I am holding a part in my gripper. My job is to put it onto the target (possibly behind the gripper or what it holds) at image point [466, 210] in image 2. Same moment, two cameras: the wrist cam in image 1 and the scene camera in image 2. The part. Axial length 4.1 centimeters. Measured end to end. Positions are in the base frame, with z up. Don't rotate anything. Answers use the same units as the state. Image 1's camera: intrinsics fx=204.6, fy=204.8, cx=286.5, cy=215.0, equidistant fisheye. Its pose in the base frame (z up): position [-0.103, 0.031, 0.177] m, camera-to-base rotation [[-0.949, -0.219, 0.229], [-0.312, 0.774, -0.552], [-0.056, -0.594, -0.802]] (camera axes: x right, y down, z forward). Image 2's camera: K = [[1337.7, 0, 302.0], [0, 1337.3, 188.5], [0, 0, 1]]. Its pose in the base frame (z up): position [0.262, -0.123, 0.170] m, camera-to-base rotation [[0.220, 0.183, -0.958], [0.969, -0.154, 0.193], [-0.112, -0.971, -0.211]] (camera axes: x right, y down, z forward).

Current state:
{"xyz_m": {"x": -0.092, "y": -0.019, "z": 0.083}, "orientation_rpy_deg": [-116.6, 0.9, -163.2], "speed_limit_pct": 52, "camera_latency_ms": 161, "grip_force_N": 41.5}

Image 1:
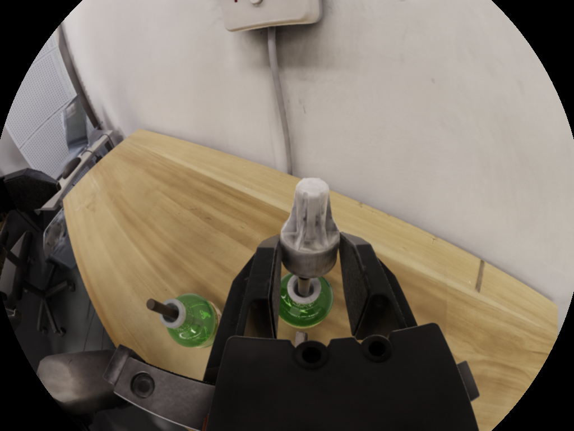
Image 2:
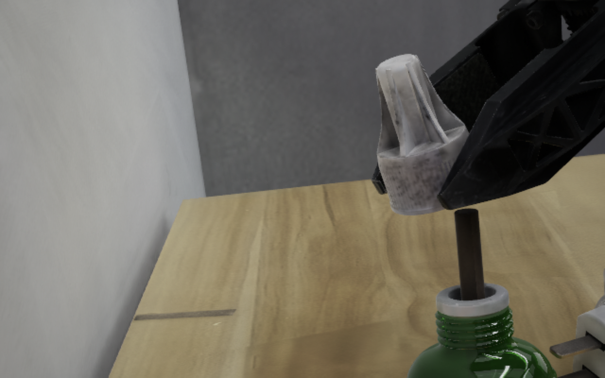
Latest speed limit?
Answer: 52%
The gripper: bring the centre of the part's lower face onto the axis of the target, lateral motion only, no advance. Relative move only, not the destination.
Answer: {"x": 0.000, "y": 0.008, "z": 0.000}
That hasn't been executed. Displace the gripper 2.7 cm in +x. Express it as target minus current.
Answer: {"x": 0.027, "y": 0.000, "z": 0.000}
